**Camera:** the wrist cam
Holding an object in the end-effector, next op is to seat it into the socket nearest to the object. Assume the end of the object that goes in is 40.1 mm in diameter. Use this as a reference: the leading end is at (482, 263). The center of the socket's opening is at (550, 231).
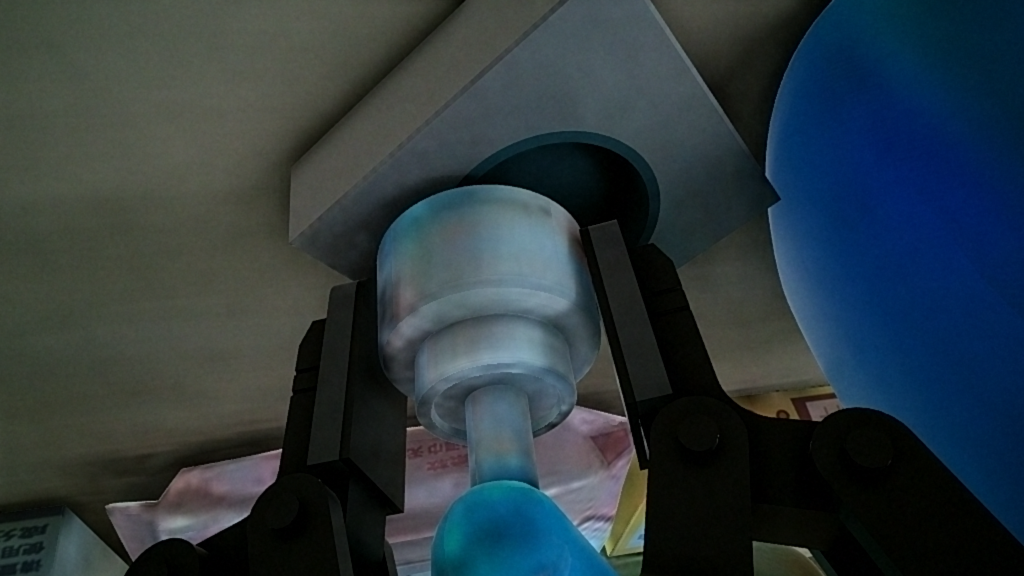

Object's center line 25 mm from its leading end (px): (492, 371)
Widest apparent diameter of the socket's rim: 208 px
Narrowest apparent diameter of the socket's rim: 151 px
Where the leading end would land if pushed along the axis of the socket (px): (478, 246)
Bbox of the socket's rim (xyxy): [447, 142, 649, 302]
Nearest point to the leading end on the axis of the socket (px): (556, 247)
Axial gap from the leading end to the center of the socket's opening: 5 mm

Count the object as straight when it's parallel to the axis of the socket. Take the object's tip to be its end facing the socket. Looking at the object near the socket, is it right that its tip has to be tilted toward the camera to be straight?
No

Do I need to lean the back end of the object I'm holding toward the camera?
Yes.
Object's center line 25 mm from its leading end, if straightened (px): (509, 364)

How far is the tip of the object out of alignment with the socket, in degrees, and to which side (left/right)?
7 degrees, right

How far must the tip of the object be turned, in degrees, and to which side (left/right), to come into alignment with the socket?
7 degrees, left
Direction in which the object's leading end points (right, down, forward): [-0.09, -0.75, 0.65]
